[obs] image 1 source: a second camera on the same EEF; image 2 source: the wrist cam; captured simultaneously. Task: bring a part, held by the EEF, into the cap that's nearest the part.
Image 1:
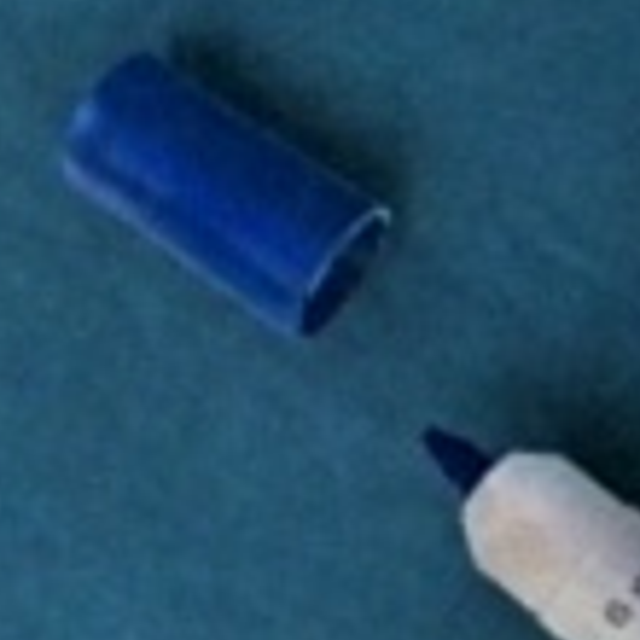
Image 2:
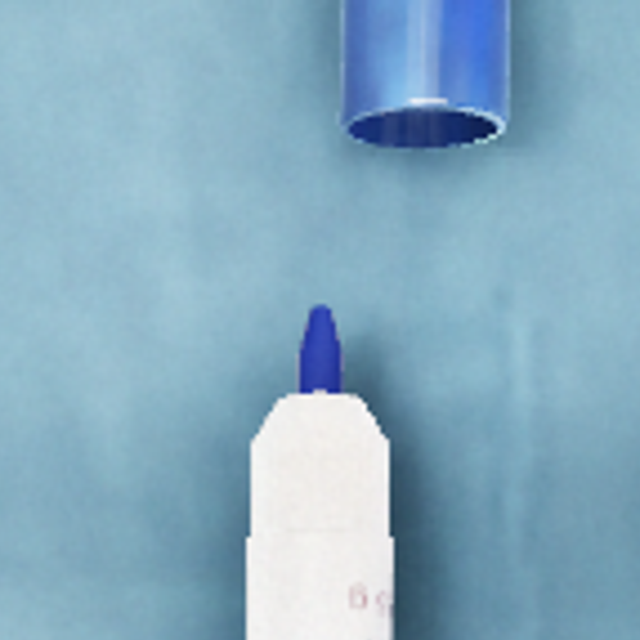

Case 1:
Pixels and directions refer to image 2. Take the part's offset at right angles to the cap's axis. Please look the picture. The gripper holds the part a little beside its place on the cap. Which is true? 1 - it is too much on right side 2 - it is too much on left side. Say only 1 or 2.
2

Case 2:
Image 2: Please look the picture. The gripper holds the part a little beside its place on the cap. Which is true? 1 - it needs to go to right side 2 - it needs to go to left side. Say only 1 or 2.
1

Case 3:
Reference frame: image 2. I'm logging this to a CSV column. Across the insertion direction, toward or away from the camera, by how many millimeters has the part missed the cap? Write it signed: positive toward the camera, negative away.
2

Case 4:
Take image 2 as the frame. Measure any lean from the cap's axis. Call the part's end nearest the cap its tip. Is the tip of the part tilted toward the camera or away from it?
away

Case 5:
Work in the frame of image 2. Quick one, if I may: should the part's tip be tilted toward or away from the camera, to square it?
Toward

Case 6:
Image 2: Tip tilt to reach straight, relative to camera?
7° toward the camera.
